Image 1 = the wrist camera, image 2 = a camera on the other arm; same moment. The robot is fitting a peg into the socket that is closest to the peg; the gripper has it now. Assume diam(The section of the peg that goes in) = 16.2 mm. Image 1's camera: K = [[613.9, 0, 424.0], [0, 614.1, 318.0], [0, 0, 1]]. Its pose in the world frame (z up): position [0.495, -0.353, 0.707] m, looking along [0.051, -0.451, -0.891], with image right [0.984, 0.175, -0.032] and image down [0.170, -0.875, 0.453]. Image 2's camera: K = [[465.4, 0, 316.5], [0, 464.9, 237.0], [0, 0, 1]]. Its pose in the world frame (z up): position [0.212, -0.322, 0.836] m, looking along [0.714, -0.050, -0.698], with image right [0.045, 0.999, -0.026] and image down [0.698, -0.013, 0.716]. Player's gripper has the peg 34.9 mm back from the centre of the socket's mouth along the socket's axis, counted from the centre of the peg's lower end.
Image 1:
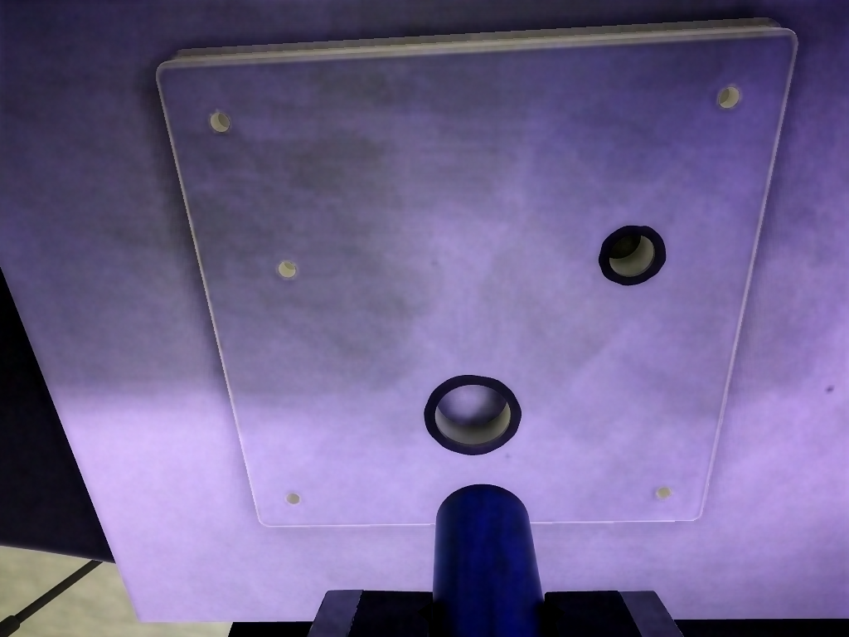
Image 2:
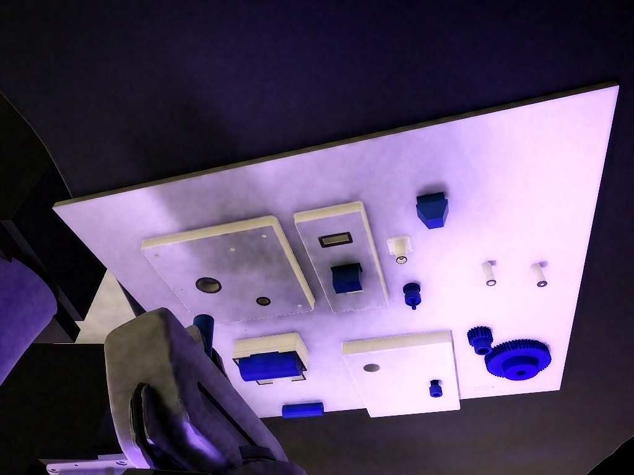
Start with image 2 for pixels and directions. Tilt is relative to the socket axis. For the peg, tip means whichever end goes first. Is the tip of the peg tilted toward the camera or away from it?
away
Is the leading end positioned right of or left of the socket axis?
right
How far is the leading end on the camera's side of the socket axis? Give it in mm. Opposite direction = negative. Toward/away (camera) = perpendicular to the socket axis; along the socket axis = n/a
1.3
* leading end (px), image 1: [482, 521]
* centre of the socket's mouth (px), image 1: [472, 416]
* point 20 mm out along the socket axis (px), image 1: [476, 476]
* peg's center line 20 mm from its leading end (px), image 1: [487, 612]
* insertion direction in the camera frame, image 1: [0.03, -0.45, 0.89]
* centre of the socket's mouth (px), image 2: [208, 285]
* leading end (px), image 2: [203, 320]
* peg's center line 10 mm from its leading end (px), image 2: [202, 330]
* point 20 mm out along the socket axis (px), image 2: [203, 305]
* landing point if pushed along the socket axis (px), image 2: [211, 285]
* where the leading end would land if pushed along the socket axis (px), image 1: [474, 405]
